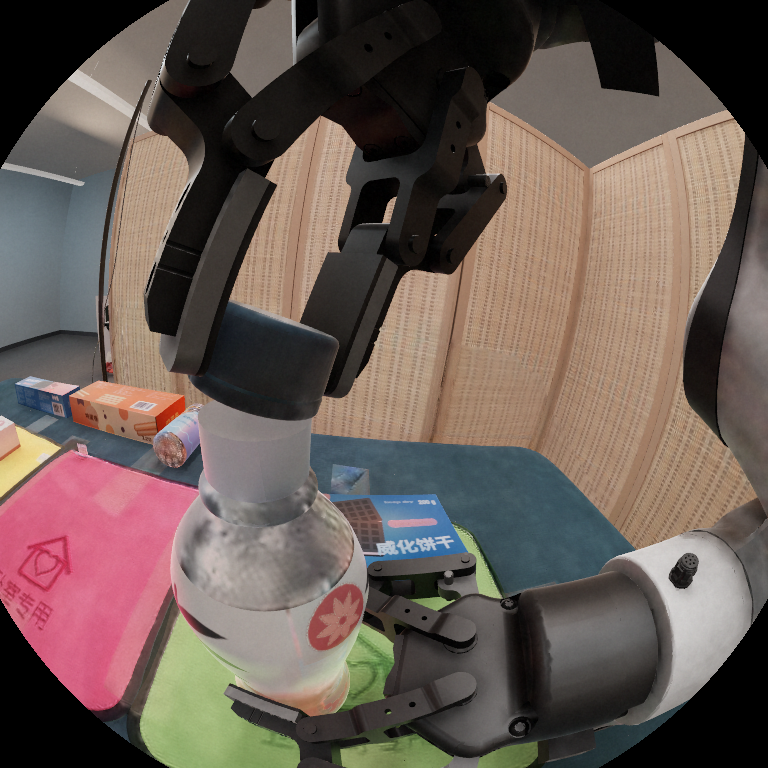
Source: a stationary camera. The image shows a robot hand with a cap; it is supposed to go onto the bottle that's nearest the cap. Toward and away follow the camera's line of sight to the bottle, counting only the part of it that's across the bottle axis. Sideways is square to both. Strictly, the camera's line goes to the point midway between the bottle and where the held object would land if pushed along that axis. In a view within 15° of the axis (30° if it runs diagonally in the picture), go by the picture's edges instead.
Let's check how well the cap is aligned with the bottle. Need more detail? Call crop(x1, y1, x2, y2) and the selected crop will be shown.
crop(160, 320, 340, 500)
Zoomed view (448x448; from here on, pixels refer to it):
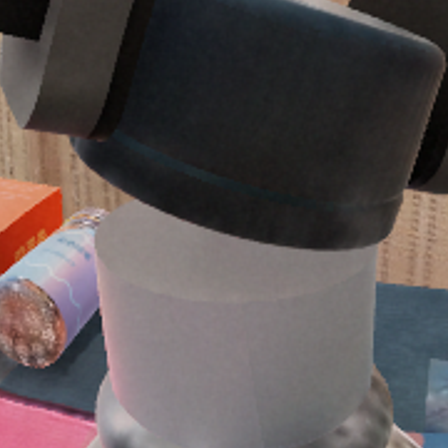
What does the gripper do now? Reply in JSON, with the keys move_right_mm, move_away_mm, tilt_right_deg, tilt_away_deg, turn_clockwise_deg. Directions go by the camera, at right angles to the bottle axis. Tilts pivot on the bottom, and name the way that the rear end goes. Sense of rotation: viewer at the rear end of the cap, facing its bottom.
{"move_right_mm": 0.5, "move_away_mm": -1.5, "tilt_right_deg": -16, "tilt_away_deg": -3, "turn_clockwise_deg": 0}
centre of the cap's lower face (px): (231, 175)
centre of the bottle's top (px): (235, 230)
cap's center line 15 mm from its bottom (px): (282, 19)
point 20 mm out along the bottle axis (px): (242, 13)
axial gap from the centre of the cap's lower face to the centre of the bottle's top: 5 mm
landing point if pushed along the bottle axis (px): (230, 224)
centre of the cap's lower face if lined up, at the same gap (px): (235, 181)
